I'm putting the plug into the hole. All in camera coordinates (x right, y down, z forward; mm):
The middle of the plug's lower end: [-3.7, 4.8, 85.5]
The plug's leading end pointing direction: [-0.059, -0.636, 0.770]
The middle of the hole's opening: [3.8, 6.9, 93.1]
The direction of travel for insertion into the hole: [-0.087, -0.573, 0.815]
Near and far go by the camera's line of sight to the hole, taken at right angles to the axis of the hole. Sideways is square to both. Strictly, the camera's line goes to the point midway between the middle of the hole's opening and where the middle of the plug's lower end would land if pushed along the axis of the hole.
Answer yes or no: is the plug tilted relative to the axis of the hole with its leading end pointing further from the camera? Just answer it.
No

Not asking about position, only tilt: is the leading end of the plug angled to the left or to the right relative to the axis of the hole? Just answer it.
Right

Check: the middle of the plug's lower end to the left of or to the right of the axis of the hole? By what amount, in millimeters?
7 mm left

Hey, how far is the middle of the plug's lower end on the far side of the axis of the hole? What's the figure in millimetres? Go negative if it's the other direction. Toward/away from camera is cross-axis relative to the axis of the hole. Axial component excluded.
-7
